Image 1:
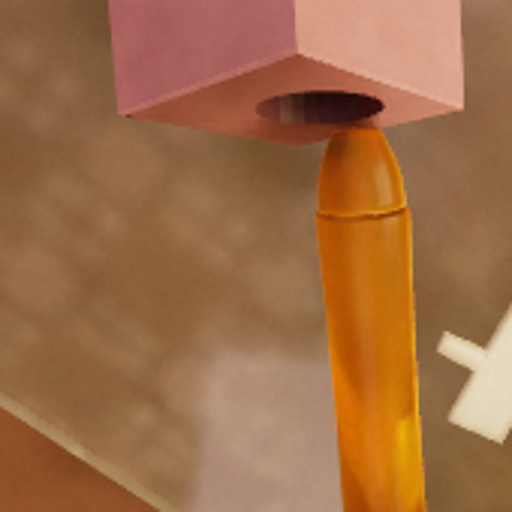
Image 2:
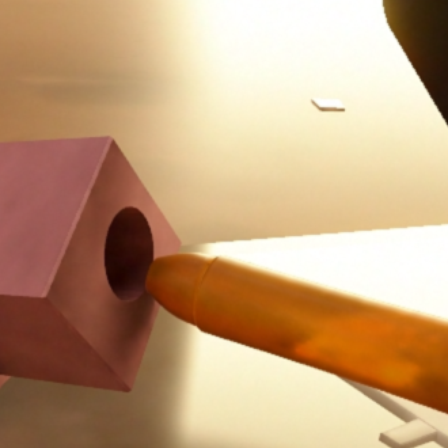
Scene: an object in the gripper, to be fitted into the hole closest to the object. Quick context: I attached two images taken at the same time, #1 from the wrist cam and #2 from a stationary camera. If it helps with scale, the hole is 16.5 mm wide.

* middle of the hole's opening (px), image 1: [320, 109]
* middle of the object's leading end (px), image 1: [356, 128]
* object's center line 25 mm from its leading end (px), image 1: [368, 300]
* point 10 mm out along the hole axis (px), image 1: [325, 188]
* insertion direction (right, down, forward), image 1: [-0.05, -1.00, -0.07]
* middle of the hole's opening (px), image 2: [130, 254]
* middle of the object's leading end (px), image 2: [153, 274]
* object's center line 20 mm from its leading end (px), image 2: [259, 307]
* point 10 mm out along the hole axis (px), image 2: [181, 255]
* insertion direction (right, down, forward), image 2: [-0.84, 0.01, 0.55]
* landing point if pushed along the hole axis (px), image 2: [146, 274]
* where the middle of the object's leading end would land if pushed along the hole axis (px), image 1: [355, 117]
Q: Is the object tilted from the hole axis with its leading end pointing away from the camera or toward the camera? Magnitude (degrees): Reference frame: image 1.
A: 14° toward
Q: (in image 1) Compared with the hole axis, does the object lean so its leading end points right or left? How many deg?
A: 1° left
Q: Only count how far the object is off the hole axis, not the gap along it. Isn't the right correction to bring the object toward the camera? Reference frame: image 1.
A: Yes
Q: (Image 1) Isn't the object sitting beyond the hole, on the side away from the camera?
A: Yes
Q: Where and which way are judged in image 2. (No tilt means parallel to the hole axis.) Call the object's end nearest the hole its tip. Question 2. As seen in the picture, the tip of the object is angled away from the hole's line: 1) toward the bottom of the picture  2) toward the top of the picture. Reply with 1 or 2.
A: 2
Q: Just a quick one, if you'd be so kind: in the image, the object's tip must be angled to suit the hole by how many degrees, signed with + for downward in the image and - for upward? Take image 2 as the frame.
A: +13°
